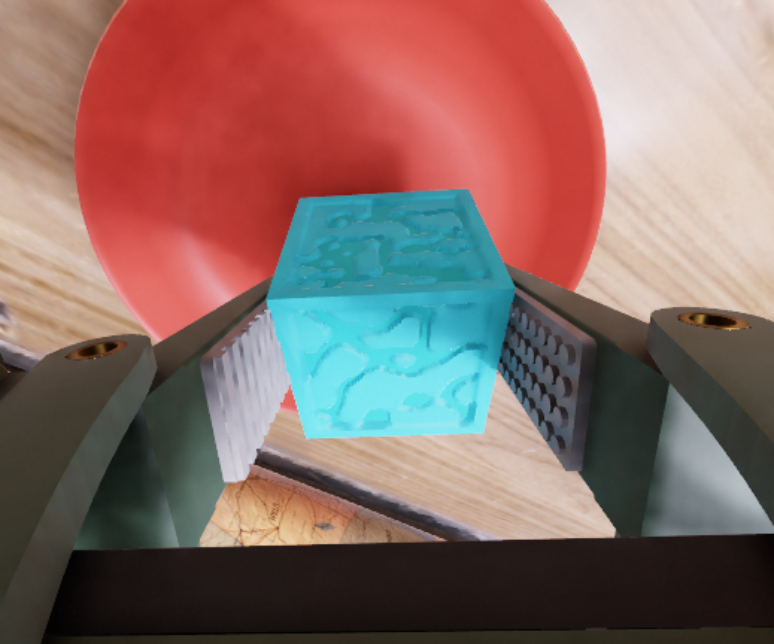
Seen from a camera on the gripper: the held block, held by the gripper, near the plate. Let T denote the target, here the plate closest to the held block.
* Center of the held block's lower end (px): (385, 264)
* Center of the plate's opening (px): (345, 257)
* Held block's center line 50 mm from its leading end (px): (391, 377)
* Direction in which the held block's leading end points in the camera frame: [0.01, -0.65, 0.76]
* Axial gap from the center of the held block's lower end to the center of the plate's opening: 0.4 cm
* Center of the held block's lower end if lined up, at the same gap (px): (344, 263)
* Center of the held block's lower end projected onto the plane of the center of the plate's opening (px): (385, 259)
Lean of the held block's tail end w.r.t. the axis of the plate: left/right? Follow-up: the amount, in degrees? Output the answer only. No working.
Left, 1°
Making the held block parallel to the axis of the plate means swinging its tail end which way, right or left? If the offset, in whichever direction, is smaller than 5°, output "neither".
neither
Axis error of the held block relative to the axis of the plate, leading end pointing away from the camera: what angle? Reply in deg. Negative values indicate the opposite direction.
-4
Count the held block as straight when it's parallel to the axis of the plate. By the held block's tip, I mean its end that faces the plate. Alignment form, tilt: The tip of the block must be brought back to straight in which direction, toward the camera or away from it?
The tip must be brought back 4° away from the camera.
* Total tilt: 4°
